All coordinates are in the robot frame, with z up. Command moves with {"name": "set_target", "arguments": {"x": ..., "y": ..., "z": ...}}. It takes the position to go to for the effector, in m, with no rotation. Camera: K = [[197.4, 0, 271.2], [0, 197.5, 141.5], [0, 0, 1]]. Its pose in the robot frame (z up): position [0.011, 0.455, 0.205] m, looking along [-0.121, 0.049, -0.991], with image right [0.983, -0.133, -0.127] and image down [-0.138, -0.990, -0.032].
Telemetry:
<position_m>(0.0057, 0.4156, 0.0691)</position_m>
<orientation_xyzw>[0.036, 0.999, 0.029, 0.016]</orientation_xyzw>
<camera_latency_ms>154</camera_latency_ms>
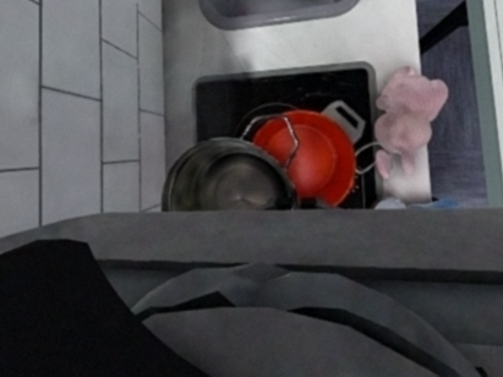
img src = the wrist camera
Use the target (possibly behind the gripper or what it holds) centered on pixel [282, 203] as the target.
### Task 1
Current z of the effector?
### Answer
0.0691 m
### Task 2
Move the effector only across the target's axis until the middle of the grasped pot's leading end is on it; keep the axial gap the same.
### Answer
{"name": "set_target", "arguments": {"x": 0.0327, "y": 0.3966, "z": 0.0691}}
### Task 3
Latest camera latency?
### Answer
154 ms
